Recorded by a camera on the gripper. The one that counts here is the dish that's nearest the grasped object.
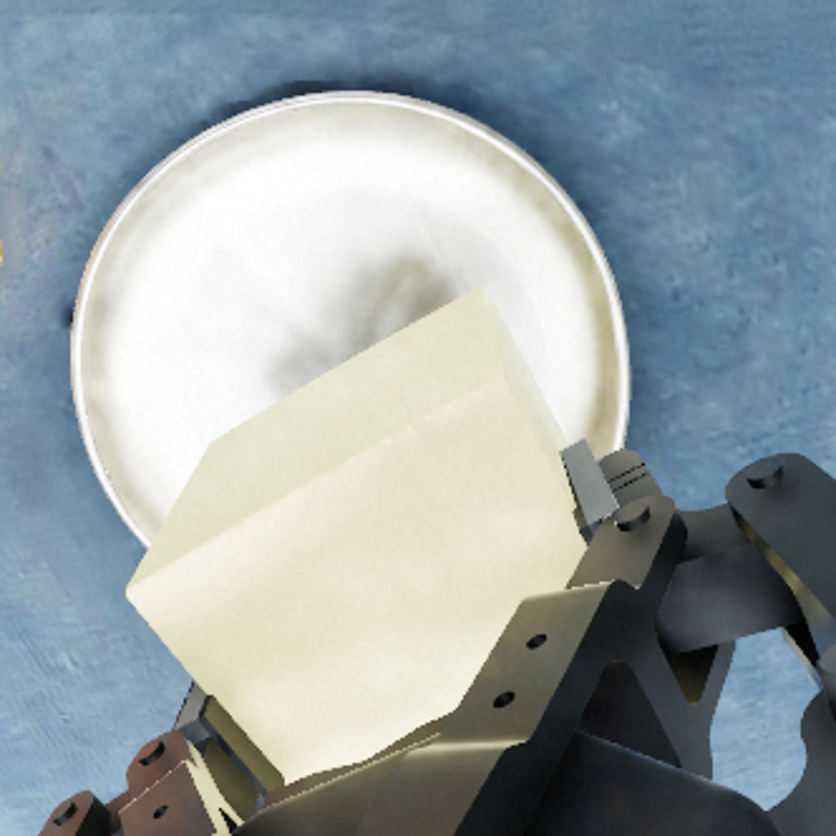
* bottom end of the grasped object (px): (419, 490)
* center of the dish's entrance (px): (341, 394)
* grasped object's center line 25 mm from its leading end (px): (419, 539)
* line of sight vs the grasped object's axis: 24°
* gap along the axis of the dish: 5.9 mm
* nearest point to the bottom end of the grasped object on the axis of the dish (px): (337, 402)
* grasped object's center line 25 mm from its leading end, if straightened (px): (409, 540)
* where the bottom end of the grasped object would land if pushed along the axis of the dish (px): (421, 479)

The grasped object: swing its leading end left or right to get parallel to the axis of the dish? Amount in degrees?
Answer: 4° right

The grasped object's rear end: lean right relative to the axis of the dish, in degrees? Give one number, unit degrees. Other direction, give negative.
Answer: 4

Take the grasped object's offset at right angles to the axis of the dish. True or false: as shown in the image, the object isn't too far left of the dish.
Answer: True

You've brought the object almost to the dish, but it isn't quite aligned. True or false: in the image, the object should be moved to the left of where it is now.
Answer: True

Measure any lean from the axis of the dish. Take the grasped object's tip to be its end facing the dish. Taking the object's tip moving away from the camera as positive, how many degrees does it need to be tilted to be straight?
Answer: -2°

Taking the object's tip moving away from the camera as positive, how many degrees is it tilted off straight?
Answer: 2°

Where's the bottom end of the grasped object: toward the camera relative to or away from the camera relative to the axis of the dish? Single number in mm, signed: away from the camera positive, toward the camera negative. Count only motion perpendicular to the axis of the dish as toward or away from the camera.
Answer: 14.3

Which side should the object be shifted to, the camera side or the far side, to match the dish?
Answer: The camera side, 14.3 mm.
